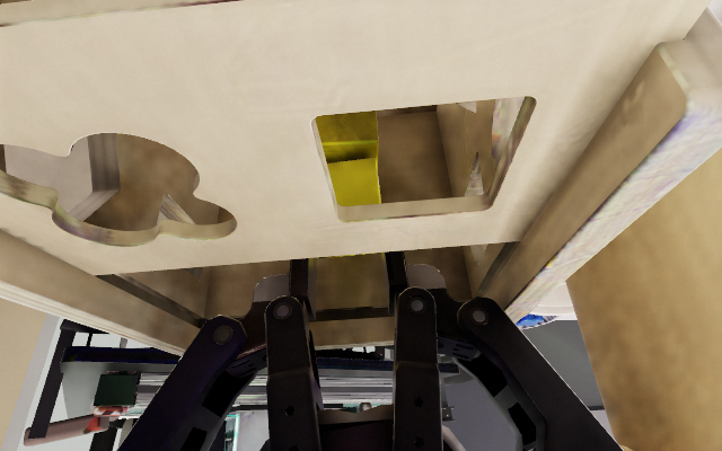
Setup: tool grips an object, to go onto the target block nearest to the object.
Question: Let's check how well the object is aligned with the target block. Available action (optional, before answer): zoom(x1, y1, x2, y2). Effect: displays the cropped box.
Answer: zoom(250, 110, 390, 250)
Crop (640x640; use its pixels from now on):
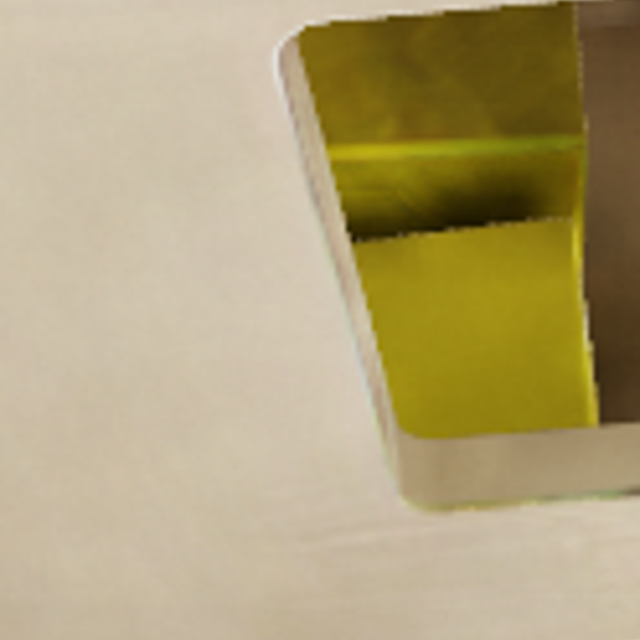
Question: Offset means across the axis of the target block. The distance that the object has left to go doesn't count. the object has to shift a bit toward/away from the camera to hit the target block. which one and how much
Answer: toward, 4 mm
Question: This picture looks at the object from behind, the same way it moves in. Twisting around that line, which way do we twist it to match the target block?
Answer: Clockwise.
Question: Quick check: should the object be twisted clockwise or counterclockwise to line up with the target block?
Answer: clockwise
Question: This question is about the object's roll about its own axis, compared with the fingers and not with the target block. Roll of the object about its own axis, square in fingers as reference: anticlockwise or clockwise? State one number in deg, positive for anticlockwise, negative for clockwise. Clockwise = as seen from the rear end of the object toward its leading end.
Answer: 6
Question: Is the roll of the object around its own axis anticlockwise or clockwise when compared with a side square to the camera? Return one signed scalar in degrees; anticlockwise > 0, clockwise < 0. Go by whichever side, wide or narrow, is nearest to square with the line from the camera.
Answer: 7
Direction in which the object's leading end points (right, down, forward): [-0.06, -0.88, 0.48]
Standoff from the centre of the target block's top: 6 mm
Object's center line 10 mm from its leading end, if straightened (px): [431, 420]
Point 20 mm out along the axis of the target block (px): [434, 439]
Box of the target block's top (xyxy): [247, 142, 590, 349]
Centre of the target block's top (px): [427, 253]
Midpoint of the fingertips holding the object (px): [440, 510]
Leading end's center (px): [428, 328]
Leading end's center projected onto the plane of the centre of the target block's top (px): [427, 279]
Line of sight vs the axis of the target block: 53°
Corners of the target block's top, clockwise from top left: [247, 158], [590, 142], [581, 334], [289, 349]
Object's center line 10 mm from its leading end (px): [433, 419]
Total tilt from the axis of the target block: 1°
